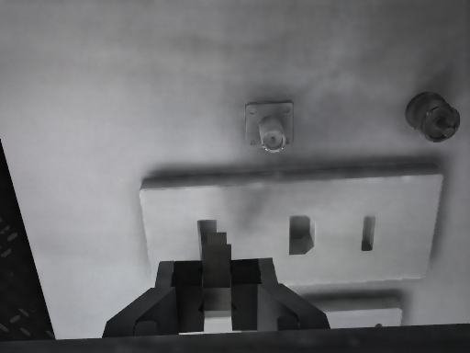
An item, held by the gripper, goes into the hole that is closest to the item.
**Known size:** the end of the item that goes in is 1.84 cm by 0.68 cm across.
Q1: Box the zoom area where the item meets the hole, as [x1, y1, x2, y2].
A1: [150, 170, 290, 310]
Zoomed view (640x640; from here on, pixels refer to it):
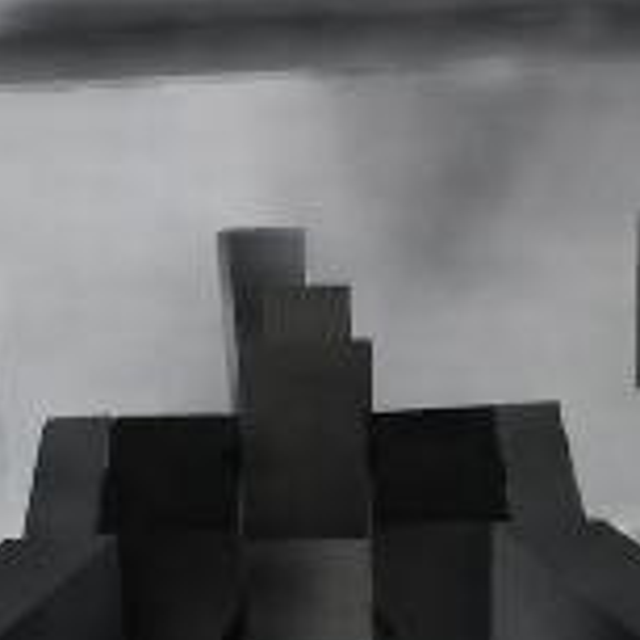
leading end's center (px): (309, 378)
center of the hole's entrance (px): (267, 323)
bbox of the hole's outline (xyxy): [216, 226, 316, 417]
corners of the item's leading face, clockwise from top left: (265, 285), (350, 284), (352, 468), (271, 469)
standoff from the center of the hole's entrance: 13 mm
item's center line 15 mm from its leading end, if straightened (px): (309, 495)
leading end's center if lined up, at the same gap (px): (264, 413)
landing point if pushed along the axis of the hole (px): (310, 291)

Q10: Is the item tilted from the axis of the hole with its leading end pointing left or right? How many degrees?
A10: 0°

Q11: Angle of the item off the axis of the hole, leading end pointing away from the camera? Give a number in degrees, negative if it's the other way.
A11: -1

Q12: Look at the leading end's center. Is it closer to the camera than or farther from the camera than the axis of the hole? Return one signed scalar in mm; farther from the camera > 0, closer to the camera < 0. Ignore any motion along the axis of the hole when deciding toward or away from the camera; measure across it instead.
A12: -3

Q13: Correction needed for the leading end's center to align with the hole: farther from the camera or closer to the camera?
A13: farther

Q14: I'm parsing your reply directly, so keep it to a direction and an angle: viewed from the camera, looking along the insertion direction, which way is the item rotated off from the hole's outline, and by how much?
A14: clockwise 2°

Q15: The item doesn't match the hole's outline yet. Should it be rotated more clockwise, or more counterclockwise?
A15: It should be rotated more counterclockwise.

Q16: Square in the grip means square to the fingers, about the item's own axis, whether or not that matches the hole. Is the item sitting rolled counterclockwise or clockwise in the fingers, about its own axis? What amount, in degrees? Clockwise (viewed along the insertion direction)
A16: 1° clockwise
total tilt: 1°
